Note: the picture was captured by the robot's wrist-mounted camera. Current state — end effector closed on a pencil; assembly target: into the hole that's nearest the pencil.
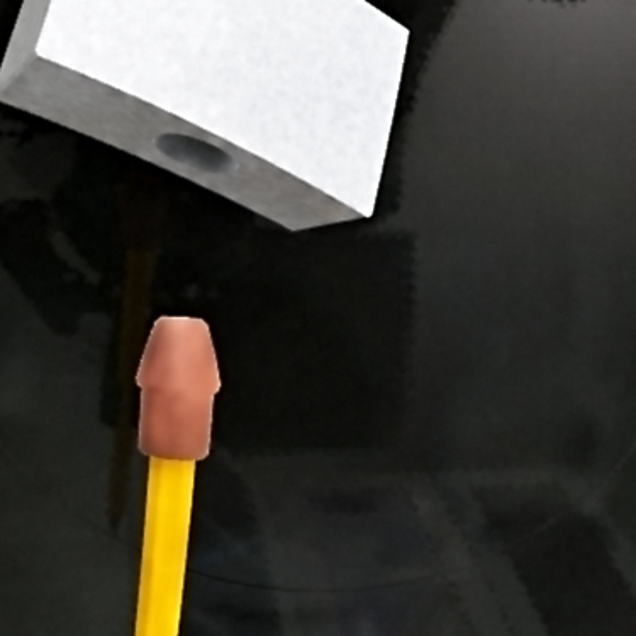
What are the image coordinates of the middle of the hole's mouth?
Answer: (195, 153)

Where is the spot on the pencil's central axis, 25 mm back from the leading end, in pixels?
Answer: (171, 468)

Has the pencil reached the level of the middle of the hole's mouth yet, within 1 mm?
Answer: No

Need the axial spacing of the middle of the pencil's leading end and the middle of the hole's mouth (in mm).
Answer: 29.4

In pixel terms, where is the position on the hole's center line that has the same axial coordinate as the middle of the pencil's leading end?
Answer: (151, 312)

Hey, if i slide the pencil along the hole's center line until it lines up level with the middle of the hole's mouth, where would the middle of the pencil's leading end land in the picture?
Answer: (226, 157)

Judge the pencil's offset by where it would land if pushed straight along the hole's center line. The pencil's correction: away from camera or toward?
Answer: Away from the camera.

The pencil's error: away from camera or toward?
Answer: Toward the camera.

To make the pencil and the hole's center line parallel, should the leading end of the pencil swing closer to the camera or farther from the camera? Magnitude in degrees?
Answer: 15 deg farther

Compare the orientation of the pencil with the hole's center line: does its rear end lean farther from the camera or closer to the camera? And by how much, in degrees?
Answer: 15 deg farther

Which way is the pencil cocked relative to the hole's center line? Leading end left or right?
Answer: Left

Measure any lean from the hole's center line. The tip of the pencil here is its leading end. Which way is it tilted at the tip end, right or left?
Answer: left
